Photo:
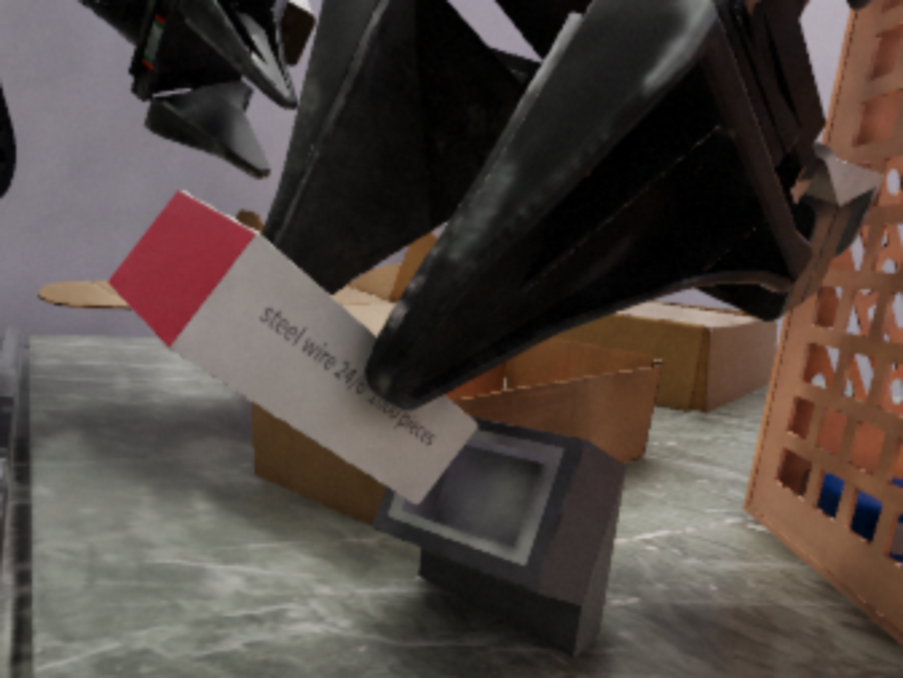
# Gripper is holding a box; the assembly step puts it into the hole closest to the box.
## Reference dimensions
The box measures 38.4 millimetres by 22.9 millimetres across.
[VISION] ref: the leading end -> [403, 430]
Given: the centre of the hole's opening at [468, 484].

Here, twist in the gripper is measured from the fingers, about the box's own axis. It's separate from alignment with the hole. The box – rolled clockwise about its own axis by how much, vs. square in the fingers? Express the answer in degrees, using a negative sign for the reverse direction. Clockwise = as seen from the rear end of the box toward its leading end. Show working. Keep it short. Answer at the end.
Across its leading end, its midline runs from [375, 468] to [431, 393]
Square in the fingers, that would run from [374, 467] to [432, 393]
So it's rolled about 1° counterclockwise
Final answer: -1
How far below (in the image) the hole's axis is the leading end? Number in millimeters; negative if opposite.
-5.4
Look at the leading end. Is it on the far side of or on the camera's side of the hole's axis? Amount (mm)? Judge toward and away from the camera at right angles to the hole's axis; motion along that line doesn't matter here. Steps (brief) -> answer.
Leading end at [403, 430], hole at [468, 484]
Gap along the axis ≈ 20.6 mm
Pushed straight in, it lands at [453, 455]
Its miss has a component of 26.1 px away from the camera
Scale that way ≈ 2.89 px/mm
Offset = 26.1 / 2.89 = 9.0 mm
Final answer: far side, 9.0 mm
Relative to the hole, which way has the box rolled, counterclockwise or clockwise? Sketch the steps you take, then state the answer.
Across its leading end, its midline runs from [375, 468] to [431, 393]
Matched to the hole, that would run from [383, 472] to [422, 390]
So it's rolled about 17° clockwise
Final answer: clockwise
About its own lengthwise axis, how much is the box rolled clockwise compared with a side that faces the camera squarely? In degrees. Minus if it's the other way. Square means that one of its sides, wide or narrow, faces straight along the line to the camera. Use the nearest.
1
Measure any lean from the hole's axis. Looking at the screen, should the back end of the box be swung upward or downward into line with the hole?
downward
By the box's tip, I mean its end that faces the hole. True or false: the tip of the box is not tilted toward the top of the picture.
True
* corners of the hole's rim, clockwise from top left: [430, 428], [546, 455], [514, 550], [401, 510]
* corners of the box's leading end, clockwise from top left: [390, 365], [479, 425], [418, 506], [337, 435]
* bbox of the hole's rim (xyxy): [401, 428, 546, 550]
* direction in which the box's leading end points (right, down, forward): [0.54, 0.42, 0.73]
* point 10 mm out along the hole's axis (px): [445, 474]
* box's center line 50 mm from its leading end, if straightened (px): [233, 348]
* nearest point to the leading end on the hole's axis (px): [417, 462]
